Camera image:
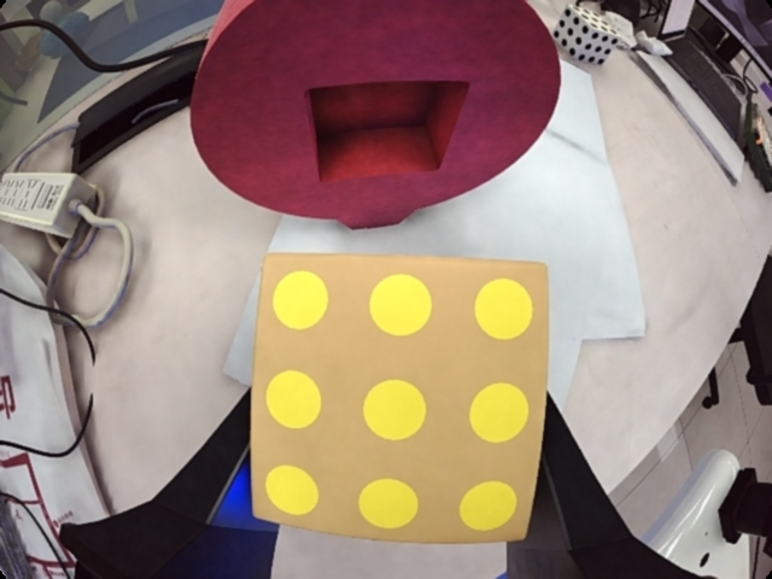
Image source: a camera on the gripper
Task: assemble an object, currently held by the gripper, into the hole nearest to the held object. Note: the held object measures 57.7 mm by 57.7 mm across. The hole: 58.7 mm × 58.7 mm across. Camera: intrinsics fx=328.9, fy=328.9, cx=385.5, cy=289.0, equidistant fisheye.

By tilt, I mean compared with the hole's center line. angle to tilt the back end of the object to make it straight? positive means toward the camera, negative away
+2°
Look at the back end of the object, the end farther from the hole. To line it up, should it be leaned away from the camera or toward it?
Toward it
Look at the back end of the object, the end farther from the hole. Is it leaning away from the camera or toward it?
Away
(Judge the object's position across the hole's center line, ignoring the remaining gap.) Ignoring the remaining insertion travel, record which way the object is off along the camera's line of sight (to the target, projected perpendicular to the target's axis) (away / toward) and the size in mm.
Toward, 19.4 mm
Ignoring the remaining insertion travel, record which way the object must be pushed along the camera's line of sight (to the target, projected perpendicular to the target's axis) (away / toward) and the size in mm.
Away, 19.4 mm
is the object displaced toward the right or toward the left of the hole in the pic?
toward the left
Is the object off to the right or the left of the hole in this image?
The left
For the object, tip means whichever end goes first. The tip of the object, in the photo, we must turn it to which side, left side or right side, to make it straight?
left
